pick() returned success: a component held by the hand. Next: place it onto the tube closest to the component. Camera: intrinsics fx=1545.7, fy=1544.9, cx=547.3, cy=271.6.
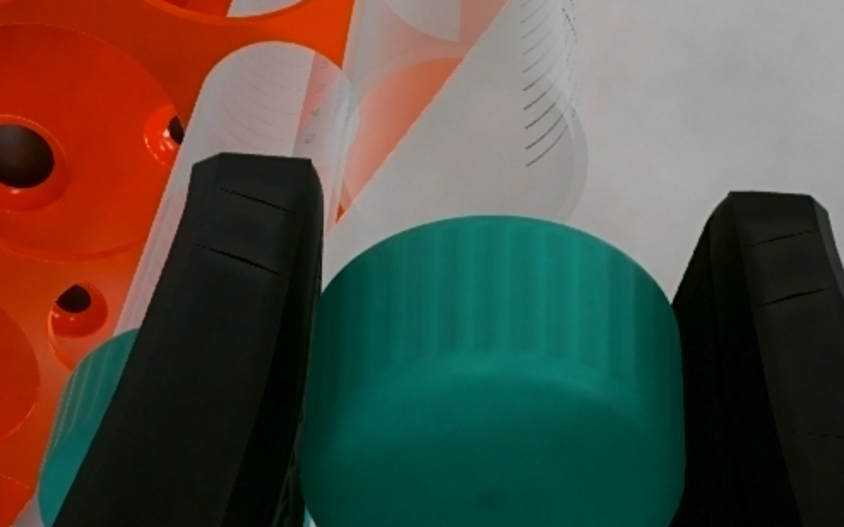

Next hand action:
Tilt the component's back end 8 degrees toward the camera, pivoting on its leading end. Move the component 2.3 mm left and 2.9 mm toward the camera. Then guide it straight on.

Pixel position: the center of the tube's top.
(458, 163)

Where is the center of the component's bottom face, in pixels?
(494, 352)

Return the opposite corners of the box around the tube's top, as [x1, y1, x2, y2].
[327, 46, 586, 270]

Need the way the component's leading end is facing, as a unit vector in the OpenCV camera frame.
[-0.02, -0.68, 0.73]

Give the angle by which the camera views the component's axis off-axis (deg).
46 degrees

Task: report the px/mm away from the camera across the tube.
13.4

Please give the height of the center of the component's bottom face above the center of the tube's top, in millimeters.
16.4 mm

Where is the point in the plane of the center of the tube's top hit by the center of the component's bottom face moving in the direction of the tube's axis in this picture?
(493, 201)

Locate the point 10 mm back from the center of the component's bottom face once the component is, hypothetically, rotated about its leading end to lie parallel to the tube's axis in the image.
(494, 470)

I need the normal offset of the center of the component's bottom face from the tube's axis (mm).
3.7 mm
